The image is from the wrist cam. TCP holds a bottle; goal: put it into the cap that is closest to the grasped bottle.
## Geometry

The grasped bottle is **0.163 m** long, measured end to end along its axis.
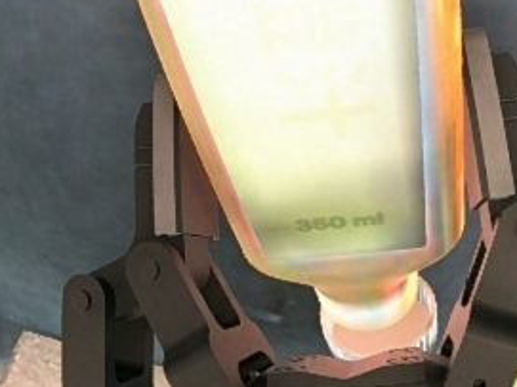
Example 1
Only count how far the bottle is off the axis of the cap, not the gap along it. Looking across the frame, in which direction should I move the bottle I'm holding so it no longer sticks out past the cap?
To the right.
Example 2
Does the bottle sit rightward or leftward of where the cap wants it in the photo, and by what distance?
Leftward, 1.6 mm
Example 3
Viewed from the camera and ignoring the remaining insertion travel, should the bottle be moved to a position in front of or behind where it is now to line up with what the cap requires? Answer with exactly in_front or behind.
in_front
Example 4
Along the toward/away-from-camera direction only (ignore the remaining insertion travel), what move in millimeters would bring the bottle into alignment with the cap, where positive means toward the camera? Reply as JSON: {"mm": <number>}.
{"mm": 3.8}
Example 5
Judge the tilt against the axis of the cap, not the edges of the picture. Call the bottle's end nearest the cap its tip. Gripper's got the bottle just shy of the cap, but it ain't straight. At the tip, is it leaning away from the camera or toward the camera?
Away
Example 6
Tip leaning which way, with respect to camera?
Away from the camera.
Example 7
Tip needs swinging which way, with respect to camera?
Toward the camera.
